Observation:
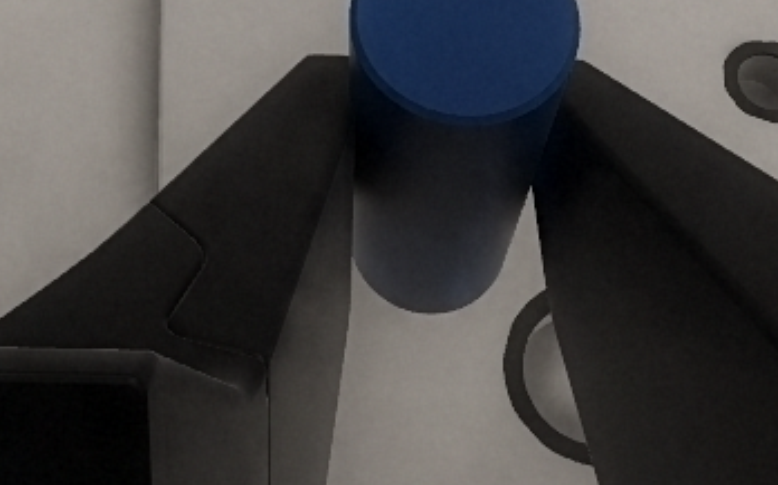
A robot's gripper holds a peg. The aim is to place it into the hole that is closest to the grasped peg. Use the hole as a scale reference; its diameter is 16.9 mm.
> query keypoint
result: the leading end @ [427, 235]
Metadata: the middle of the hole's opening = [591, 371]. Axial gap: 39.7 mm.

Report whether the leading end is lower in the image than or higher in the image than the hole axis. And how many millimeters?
5.9 mm higher
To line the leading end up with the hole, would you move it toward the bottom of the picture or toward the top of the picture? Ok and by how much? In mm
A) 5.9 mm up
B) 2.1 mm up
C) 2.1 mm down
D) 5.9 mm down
D
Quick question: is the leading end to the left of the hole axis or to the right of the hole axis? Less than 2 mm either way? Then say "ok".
Left
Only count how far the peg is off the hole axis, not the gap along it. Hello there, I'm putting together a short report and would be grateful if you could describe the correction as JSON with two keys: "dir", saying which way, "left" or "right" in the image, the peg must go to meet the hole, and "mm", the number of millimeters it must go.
{"dir": "right", "mm": 22.2}
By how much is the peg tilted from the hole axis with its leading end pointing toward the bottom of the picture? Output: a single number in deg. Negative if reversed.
1
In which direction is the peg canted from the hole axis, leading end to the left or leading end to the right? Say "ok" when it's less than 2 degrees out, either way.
ok
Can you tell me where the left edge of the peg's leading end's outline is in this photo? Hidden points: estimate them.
[348, 236]
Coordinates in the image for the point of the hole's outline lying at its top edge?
[583, 302]
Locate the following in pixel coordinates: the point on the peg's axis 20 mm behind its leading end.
[438, 165]
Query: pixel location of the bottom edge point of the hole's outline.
[599, 445]
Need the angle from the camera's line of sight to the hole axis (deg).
15
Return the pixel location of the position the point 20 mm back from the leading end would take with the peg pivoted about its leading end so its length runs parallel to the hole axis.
[438, 169]
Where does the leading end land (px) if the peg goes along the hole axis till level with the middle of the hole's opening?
[412, 325]
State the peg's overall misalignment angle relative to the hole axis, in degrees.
1
